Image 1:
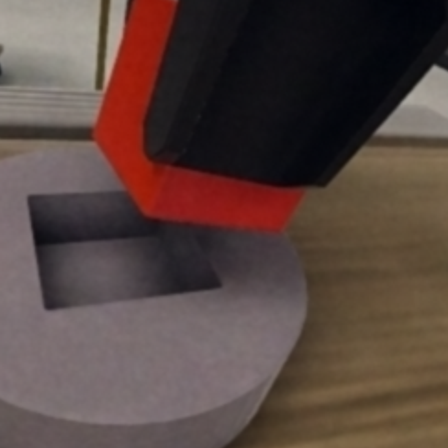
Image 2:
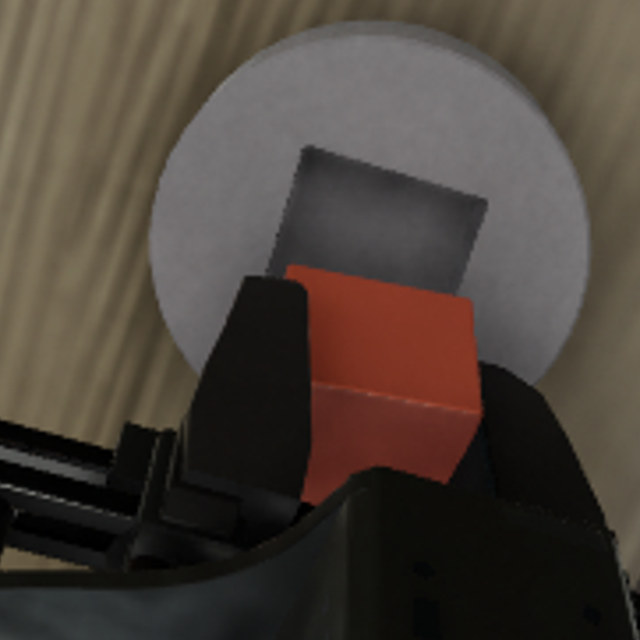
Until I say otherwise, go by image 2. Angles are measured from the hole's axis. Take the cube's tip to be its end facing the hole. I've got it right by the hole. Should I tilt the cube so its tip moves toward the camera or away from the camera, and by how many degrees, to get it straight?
Tip away from the camera, 15°
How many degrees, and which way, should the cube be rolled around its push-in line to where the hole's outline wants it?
4° clockwise.
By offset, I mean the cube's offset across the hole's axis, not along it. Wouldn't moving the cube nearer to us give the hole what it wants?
Yes
